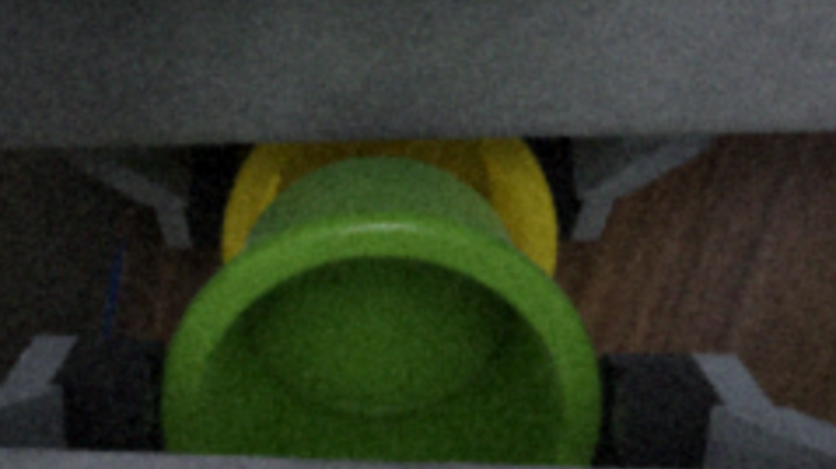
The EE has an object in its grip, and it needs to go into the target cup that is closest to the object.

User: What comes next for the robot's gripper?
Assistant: Tilt the object's back end 6° closer to the camera, pivoting on its leading end. Shift the object 2.2 mm right and 3.5 mm farther from the camera. Then push it straight in.
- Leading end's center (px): (377, 291)
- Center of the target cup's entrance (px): (388, 254)
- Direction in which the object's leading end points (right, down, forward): [0.06, -0.50, 0.86]
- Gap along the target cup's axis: 29.4 mm
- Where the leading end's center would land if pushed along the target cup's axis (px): (374, 234)
